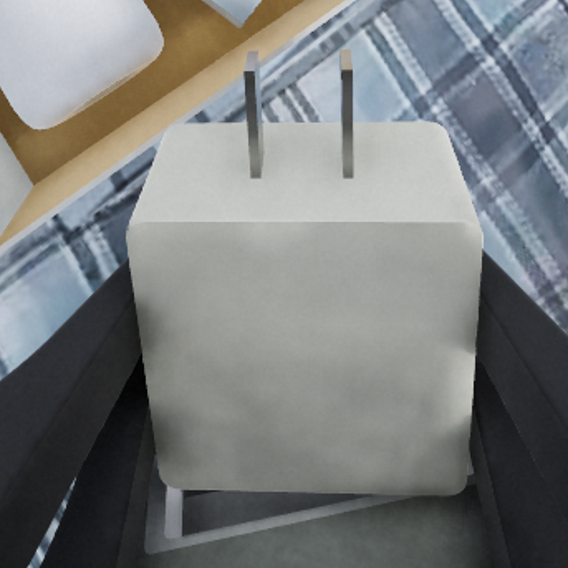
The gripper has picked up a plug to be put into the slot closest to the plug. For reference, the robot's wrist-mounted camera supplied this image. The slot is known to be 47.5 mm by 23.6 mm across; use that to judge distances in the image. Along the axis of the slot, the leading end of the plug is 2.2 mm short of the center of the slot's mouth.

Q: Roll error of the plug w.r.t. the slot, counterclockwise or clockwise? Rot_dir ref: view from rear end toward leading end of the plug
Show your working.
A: Across its leading end, its midline runs from [178, 415] to [448, 420]
Matched to the slot, that would run from [175, 444] to [440, 393]
So it's rolled about 11° clockwise
So: Clockwise

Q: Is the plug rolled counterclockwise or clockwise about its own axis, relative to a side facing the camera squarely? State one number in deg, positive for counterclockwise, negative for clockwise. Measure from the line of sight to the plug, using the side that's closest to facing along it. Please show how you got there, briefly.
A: Across its leading end, its midline runs from [178, 415] to [448, 420]
Square to the camera, that would run from [177, 421] to [446, 414]
So it's rolled about 2° clockwise
So: -2

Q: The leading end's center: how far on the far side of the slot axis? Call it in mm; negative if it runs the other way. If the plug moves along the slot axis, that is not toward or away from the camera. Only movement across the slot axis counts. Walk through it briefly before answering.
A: Leading end at [311, 418], slot at [313, 428]
Gap along the axis ≈ 2.2 mm
Pushed straight in, it lands at [312, 430]
Its miss has a component of 1.8 px to the near side
Scale that way ≈ 5.87 px/mm
Offset = 1.8 / 5.87 = 0.3 mm
So: -0.3

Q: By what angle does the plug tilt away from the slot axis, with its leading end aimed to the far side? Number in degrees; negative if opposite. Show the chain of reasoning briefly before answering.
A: If it were straight, the plug would be seen about 42° from end-on
It's seen about 34° from end-on
Its rear end leans 42 - 34 = 8° to the near side, so its leading end points to the far side
So: 8

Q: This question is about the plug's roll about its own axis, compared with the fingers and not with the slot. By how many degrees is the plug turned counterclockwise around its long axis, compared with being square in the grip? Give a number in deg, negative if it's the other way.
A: -1

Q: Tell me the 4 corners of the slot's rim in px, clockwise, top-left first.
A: [171, 391], [424, 345], [482, 472], [164, 540]

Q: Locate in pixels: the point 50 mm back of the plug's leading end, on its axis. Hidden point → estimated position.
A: [302, 159]

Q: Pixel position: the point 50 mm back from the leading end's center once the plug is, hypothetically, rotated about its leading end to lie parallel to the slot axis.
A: [293, 133]
